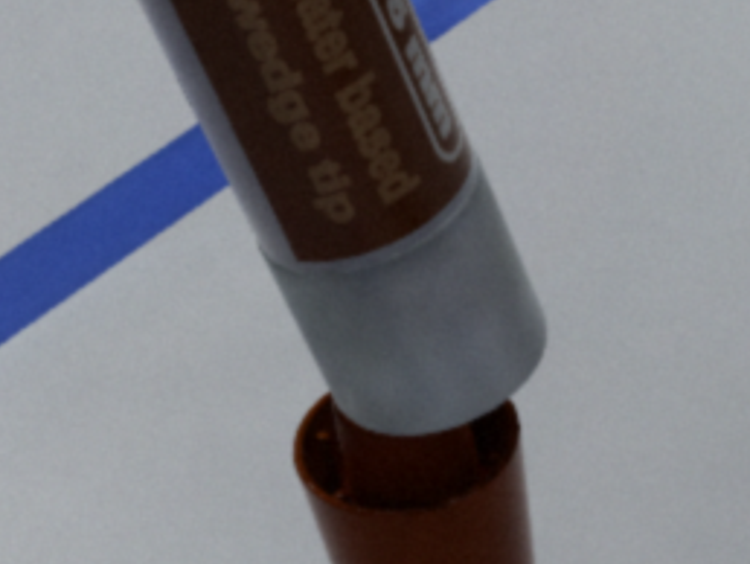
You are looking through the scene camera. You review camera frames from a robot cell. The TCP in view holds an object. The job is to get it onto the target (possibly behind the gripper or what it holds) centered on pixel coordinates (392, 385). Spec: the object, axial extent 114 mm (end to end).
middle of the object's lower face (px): (438,356)
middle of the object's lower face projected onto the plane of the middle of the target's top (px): (443,377)
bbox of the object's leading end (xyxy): [332, 281, 549, 438]
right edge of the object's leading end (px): (547,319)
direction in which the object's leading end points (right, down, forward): [0.43, 0.79, 0.44]
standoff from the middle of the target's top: 2.2 mm
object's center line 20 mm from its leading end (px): (347,157)
